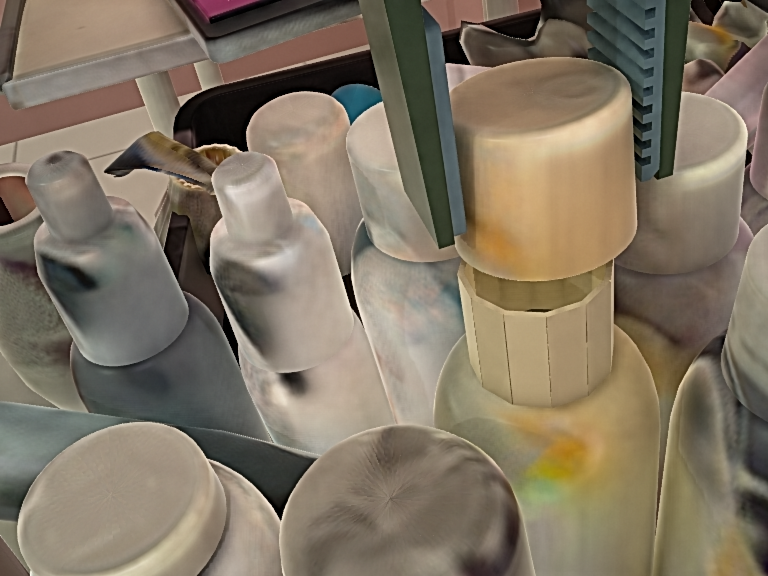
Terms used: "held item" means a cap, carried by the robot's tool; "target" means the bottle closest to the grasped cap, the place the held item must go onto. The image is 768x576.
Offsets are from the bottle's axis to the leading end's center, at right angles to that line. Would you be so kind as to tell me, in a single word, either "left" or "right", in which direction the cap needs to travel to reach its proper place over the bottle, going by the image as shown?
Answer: left
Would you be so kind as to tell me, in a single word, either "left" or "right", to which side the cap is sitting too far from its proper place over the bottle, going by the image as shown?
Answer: right
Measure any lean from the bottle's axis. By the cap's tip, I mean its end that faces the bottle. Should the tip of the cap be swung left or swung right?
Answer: It should be swung left.
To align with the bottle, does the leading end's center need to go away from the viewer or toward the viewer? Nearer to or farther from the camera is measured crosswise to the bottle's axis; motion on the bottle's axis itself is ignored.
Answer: toward
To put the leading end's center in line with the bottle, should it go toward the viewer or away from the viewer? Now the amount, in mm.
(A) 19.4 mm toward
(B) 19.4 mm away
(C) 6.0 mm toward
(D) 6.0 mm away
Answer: C
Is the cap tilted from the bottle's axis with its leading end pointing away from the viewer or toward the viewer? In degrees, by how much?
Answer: toward, 7°
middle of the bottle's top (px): [534, 263]
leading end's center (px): [543, 230]
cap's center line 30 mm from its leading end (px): [530, 104]
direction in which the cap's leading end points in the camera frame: [0.19, 0.81, 0.56]
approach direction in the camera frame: [0.16, 0.74, 0.65]
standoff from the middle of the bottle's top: 4.3 mm
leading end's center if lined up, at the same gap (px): [533, 248]
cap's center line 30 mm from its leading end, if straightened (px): [536, 112]
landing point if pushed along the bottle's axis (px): [544, 245]
